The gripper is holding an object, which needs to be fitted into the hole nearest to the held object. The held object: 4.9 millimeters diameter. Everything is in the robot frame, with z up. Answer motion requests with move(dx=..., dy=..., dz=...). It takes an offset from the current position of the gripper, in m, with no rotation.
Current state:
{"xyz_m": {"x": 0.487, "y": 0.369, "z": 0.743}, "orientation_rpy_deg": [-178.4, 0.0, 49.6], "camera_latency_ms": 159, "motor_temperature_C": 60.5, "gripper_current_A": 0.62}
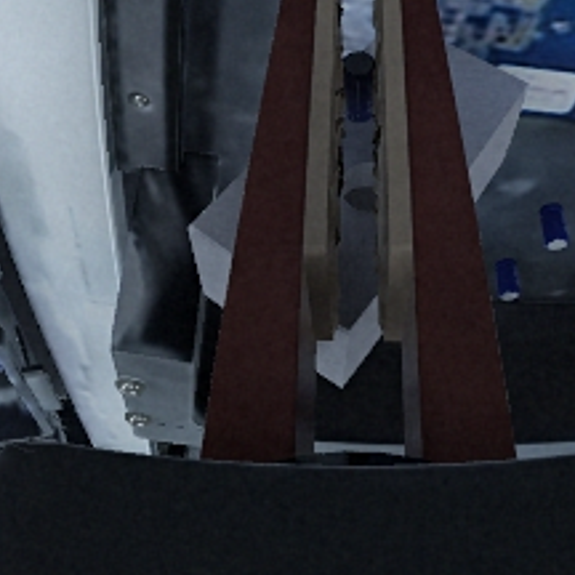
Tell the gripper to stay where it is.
move(dx=0.000, dy=0.000, dz=0.000)
